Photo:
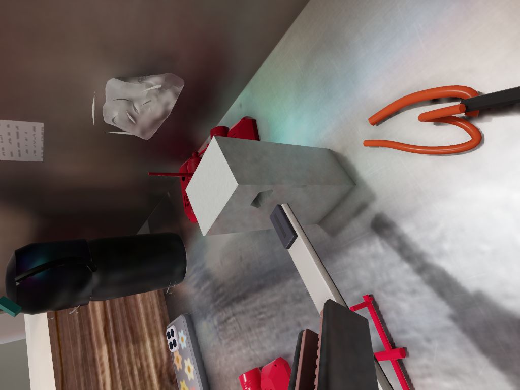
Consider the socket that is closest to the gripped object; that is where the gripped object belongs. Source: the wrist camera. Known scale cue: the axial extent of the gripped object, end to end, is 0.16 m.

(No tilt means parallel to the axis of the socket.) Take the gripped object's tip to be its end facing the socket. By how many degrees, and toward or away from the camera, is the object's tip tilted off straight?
15 degrees, away from the camera.

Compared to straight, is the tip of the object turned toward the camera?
No

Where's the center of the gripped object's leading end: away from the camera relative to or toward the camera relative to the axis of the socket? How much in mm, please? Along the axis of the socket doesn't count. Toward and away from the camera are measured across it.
Toward, 0.3 mm
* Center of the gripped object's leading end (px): (278, 211)
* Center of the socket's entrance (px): (260, 199)
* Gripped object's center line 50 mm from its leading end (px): (310, 274)
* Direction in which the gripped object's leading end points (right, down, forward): [-0.31, -0.64, 0.70]
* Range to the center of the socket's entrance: 21.5 cm
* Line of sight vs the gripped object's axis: 49 degrees

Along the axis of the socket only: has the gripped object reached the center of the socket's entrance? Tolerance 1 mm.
No
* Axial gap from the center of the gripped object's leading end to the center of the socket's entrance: 14.1 mm
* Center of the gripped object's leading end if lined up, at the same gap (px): (269, 216)
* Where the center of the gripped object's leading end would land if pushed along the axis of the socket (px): (268, 194)
